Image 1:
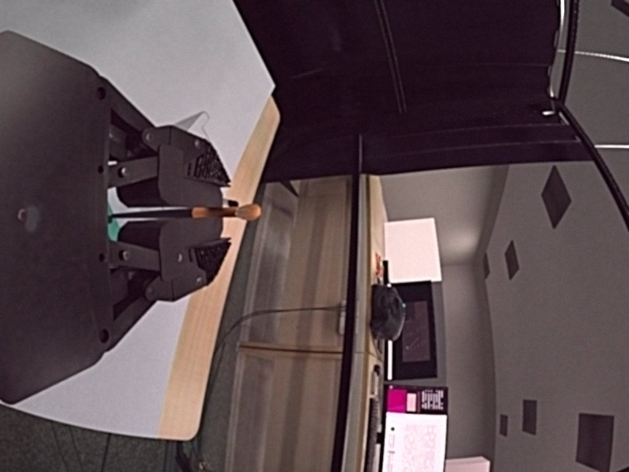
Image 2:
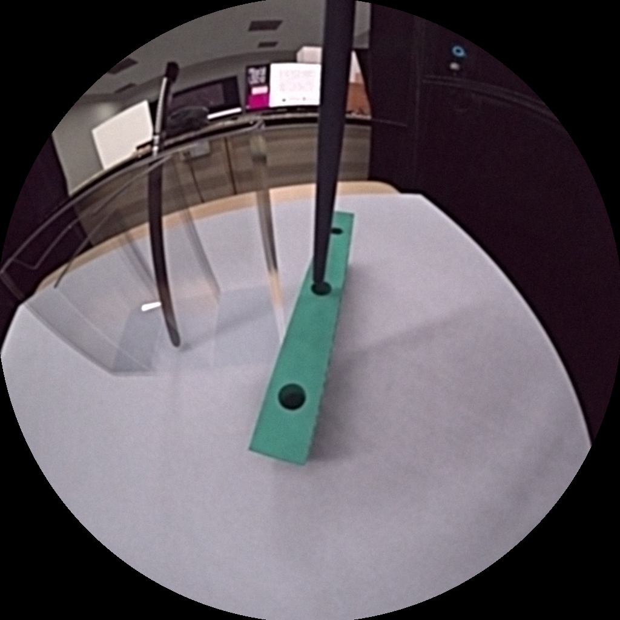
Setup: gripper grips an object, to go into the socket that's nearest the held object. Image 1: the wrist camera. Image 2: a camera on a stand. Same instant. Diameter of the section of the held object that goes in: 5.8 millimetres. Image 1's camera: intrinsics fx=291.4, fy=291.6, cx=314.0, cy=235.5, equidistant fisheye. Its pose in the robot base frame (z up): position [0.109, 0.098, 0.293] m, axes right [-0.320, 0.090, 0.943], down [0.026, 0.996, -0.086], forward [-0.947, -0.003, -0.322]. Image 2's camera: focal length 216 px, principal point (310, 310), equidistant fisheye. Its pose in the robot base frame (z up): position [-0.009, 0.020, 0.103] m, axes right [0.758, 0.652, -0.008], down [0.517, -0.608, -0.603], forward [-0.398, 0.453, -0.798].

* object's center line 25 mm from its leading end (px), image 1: (126, 215)
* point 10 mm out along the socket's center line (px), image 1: (114, 218)
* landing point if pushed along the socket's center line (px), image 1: (108, 216)
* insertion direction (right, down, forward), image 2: [0.01, 0.60, 0.80]
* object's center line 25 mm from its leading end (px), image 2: (323, 217)
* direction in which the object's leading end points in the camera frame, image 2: [-0.05, 0.68, 0.73]
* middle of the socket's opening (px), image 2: (321, 288)
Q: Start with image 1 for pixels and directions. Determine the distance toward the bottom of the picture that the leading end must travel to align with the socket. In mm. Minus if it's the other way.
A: +2.6
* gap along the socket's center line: 5.0 mm
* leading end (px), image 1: (111, 216)
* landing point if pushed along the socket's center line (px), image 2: (317, 292)
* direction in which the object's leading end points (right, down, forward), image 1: [-0.95, -0.02, 0.30]
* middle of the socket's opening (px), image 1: (109, 219)
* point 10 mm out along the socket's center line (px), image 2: (322, 268)
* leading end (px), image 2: (317, 283)
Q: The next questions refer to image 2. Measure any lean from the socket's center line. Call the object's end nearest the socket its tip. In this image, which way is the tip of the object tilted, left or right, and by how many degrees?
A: Left, 2.7 degrees
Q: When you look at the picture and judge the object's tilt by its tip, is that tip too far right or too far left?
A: The tip is too far left.
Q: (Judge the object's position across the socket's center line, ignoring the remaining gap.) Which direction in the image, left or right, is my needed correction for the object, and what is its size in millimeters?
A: Right, 1.3 mm
